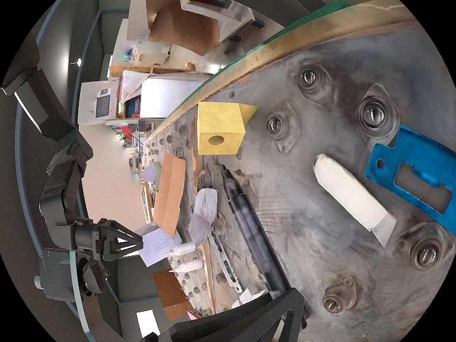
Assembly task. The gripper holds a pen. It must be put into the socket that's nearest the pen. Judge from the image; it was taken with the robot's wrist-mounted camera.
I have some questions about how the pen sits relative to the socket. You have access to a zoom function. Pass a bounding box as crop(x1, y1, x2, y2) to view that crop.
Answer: crop(160, 110, 290, 240)
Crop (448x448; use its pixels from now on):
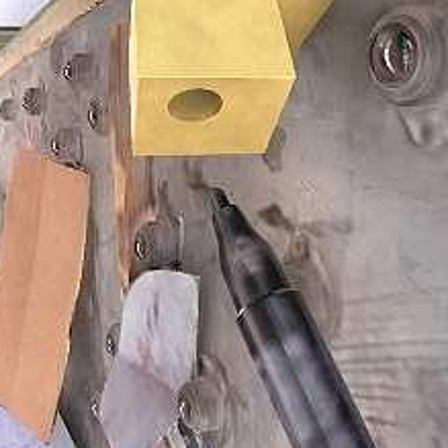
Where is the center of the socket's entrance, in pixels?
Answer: (195, 105)
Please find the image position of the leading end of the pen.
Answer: (213, 188)
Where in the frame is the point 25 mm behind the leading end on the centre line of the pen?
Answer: (257, 284)
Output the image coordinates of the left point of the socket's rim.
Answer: (167, 109)
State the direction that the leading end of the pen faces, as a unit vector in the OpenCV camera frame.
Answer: [-0.39, -0.82, 0.42]
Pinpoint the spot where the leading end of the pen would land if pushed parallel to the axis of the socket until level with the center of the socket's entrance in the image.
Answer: (203, 108)
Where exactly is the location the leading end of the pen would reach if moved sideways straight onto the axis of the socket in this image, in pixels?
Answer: (204, 187)
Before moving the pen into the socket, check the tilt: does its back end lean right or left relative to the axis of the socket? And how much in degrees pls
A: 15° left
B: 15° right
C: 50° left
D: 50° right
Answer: B
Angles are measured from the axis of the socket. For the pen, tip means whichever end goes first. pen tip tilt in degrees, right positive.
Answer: -15
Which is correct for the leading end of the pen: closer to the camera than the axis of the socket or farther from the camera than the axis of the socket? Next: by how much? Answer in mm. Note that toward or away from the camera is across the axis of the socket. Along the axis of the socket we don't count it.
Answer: 1.4 mm farther
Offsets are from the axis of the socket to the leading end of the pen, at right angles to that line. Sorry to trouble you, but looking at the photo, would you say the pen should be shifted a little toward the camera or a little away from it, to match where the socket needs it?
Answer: toward
